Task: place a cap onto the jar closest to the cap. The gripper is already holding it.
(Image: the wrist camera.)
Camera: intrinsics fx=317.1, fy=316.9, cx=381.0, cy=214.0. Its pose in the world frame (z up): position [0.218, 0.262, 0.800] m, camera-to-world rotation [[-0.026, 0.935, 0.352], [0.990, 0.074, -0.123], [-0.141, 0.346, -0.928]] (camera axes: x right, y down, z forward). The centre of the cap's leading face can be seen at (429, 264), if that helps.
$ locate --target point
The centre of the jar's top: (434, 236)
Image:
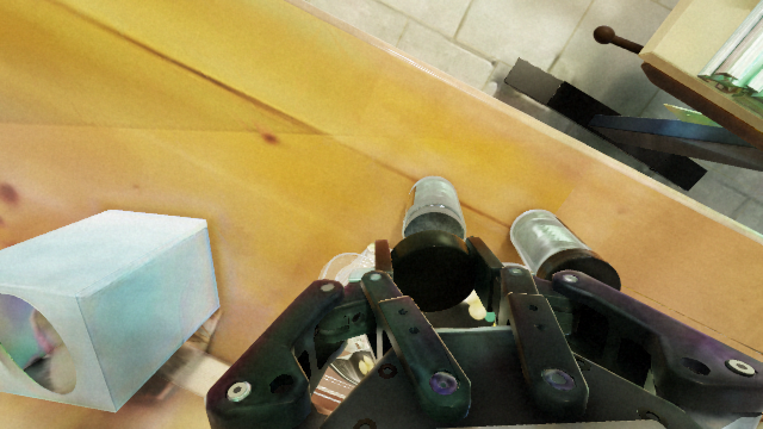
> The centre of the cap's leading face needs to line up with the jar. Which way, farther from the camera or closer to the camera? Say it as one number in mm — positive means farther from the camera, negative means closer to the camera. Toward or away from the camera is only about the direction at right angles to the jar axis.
2

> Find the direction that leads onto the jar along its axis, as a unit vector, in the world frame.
[0.00, 0.00, -1.00]

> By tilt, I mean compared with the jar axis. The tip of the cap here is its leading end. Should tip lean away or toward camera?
away

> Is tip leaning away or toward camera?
toward

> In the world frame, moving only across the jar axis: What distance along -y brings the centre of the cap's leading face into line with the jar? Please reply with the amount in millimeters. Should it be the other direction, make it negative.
-3

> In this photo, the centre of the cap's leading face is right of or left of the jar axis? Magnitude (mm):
left, 3 mm

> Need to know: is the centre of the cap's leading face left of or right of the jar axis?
left

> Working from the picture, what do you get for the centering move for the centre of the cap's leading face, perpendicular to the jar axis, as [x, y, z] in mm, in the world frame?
[1.7, 3.3, 0.0]

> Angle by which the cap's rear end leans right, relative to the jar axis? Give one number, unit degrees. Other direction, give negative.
9

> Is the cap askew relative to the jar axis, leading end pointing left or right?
left
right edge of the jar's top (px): (463, 236)
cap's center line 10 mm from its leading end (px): (432, 277)
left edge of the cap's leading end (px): (386, 268)
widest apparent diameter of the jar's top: 57 px
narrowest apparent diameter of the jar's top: 51 px
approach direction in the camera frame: [0.14, -0.35, 0.93]
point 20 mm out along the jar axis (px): (434, 250)
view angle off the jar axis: 24°
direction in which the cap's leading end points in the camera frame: [-0.03, -0.52, 0.85]
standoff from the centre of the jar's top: 41 mm
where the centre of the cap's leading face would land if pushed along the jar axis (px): (429, 233)
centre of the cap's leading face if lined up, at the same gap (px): (435, 267)
